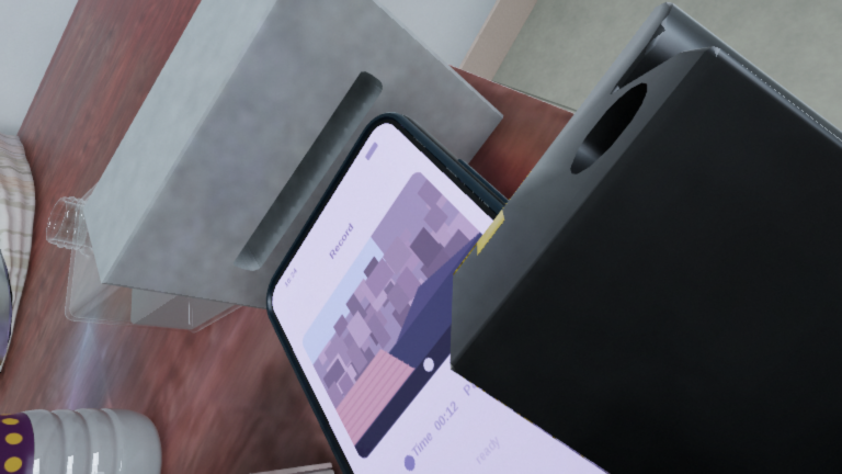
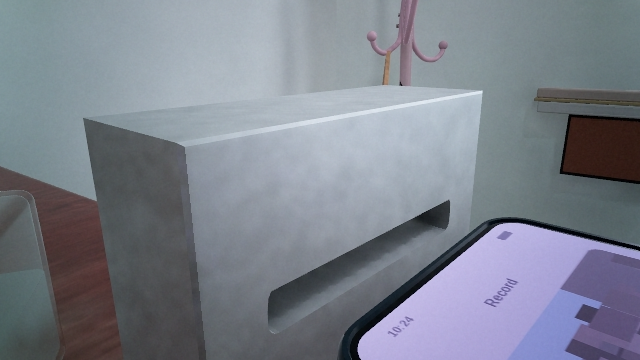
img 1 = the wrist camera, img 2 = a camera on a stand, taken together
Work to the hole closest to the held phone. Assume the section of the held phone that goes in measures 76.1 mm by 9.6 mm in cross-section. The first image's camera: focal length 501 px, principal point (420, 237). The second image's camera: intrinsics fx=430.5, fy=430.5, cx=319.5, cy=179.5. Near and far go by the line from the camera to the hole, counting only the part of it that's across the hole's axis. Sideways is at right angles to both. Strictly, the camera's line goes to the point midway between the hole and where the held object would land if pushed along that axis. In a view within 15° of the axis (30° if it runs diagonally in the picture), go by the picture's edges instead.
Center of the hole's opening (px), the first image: (306, 178)
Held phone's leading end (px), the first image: (326, 207)
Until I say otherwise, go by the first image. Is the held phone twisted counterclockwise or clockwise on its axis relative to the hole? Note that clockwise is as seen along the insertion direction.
Counterclockwise
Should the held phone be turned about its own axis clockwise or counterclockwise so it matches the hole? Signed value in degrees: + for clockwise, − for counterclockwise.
4.7
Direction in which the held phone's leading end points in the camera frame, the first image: [-0.52, -0.60, 0.61]
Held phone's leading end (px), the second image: (424, 278)
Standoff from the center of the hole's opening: 14.3 mm
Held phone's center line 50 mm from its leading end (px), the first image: (407, 321)
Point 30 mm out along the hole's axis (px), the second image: (492, 295)
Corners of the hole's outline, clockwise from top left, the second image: (266, 293), (451, 198), (448, 228), (268, 339)
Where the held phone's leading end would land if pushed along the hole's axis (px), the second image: (376, 260)
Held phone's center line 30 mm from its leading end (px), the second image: (560, 331)
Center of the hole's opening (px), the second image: (380, 253)
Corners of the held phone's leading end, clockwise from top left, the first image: (371, 112), (393, 124), (288, 287), (264, 284)
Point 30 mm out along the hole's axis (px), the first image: (349, 231)
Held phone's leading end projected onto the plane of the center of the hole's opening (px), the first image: (307, 183)
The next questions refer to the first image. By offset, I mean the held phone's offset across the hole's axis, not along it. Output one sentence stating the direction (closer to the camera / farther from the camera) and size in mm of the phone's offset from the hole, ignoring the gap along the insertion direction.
The phone is 1.9 mm farther from the camera.
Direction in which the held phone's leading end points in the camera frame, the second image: [-0.71, -0.18, 0.68]
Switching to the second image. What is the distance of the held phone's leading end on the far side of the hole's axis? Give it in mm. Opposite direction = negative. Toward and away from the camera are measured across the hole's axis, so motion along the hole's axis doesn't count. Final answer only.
-0.5
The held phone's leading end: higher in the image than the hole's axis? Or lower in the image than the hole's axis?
Lower
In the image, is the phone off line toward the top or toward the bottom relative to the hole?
Toward the bottom
